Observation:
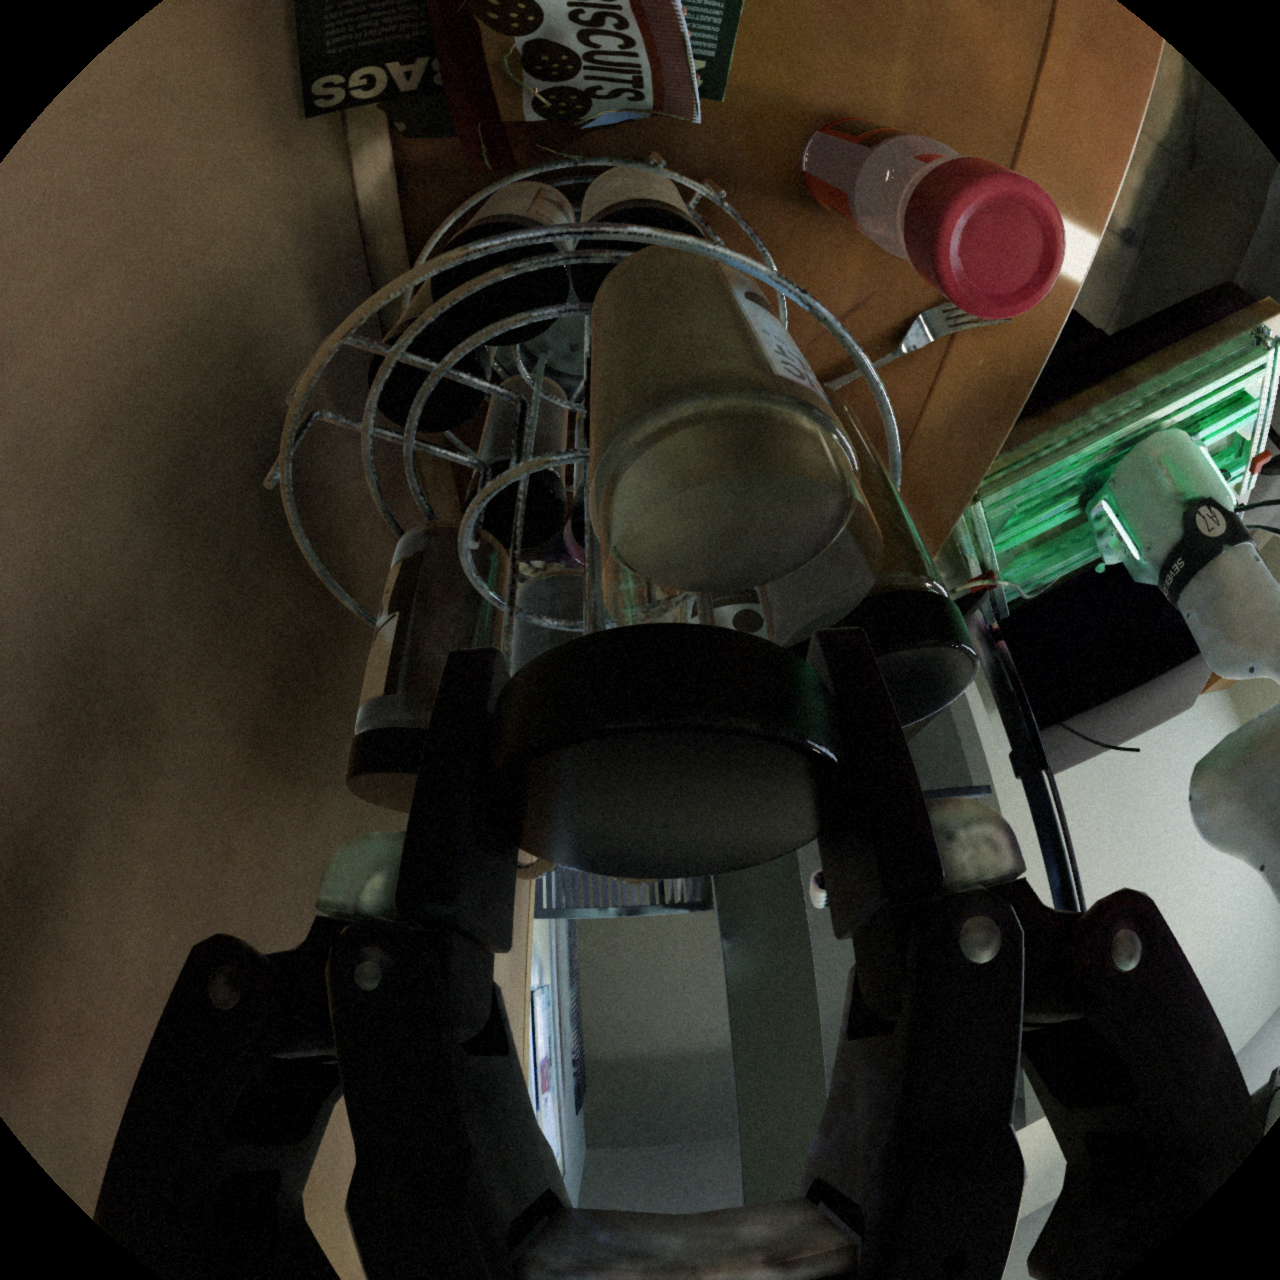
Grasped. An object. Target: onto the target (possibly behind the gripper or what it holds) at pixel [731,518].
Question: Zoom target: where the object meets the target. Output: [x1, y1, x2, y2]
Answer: [380, 170, 1090, 880]
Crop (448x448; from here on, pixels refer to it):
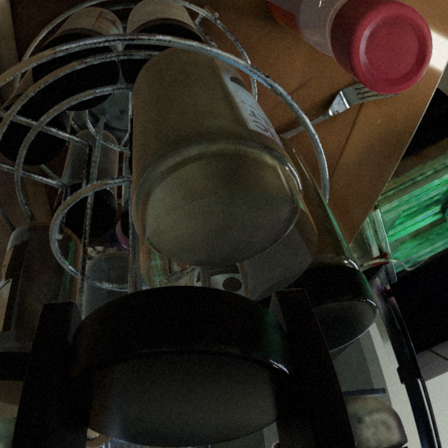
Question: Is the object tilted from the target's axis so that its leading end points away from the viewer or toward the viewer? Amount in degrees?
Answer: 10° away
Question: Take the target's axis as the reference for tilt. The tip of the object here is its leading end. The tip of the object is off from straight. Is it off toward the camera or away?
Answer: away
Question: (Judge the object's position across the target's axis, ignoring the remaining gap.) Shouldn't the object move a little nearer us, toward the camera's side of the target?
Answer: Yes
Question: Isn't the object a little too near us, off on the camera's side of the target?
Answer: No
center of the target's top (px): (221, 220)
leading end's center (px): (179, 359)
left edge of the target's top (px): (145, 232)
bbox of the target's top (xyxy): [144, 156, 295, 266]
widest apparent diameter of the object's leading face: 214 px
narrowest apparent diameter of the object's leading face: 119 px
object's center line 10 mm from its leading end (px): (180, 402)
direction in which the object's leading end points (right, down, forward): [0.00, -0.74, 0.67]
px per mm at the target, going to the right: 4.1
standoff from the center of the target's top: 31.3 mm
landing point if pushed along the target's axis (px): (168, 246)
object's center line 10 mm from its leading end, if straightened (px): (183, 405)
